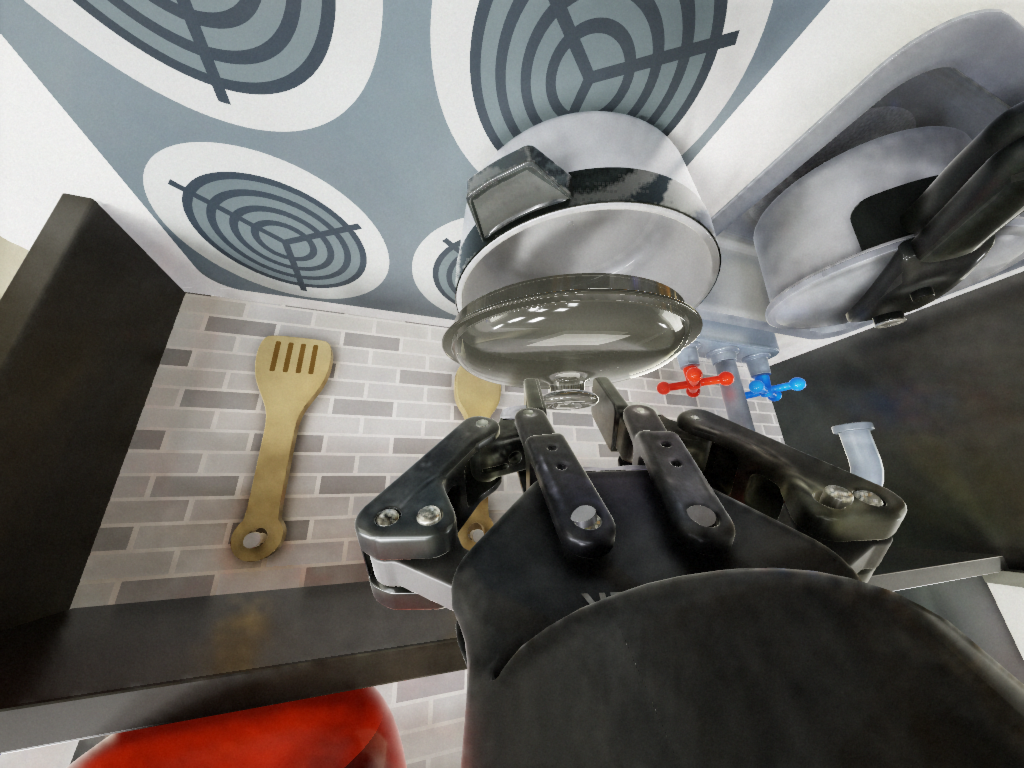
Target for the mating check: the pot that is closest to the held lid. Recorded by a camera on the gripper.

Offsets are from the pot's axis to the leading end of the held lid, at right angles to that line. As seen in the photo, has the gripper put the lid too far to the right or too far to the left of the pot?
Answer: It has put it too far to the left.

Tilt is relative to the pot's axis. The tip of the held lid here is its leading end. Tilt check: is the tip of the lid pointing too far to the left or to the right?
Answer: right

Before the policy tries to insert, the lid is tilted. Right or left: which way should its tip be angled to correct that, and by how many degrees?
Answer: Left, 2 degrees

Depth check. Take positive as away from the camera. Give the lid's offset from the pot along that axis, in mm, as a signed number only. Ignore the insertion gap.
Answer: +4.6

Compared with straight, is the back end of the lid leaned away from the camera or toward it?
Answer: Away from the camera

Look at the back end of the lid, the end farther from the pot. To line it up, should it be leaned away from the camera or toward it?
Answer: Toward it
